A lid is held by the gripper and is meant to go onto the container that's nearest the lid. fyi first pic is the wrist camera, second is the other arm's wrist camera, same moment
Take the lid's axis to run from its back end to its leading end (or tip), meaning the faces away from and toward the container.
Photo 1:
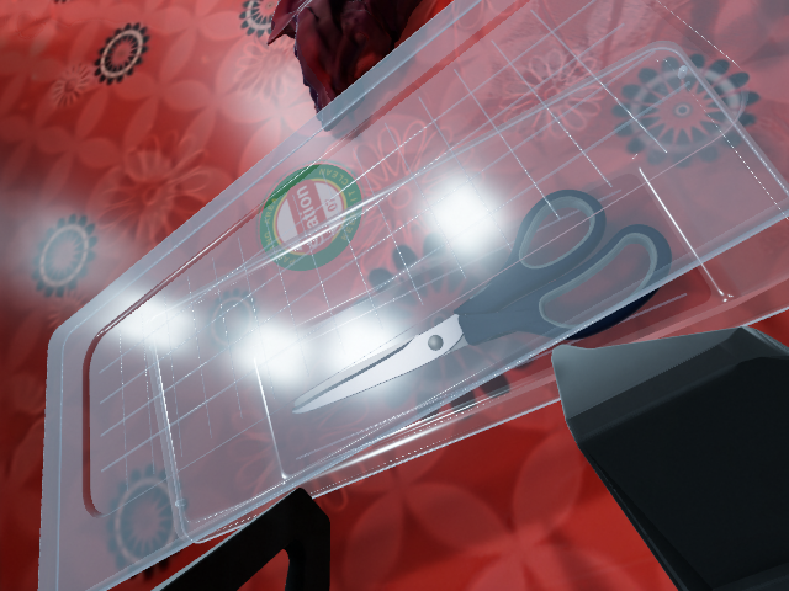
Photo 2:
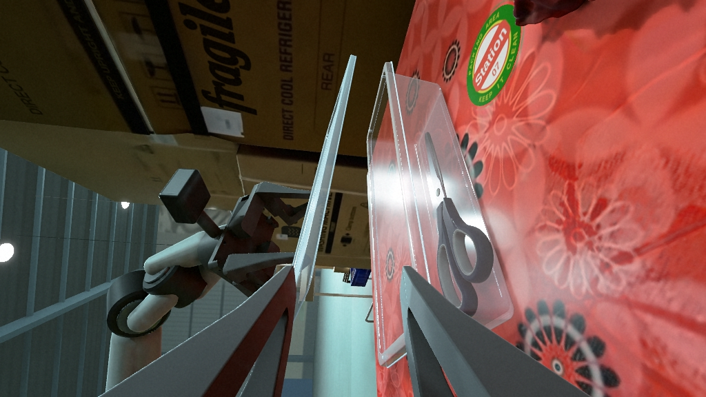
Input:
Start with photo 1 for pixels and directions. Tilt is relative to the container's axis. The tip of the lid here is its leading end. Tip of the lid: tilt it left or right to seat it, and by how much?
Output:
Left by 10°

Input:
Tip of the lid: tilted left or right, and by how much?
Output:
Right by 10°

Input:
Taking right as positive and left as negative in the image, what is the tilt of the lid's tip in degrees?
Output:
10°

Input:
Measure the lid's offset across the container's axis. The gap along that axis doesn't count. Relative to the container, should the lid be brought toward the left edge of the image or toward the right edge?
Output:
It should be brought toward the right edge.

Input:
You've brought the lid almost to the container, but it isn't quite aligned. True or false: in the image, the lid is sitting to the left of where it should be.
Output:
True

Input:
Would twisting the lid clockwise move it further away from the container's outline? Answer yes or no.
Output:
No

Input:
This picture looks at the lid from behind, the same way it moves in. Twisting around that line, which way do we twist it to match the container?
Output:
Clockwise.

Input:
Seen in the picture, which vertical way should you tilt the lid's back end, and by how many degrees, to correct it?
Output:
Down, 6°

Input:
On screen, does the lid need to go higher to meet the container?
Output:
Yes

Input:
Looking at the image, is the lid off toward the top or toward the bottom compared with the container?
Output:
It's off toward the bottom of the image.

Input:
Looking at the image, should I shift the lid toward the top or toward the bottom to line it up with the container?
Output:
Shift it toward the top of the image.
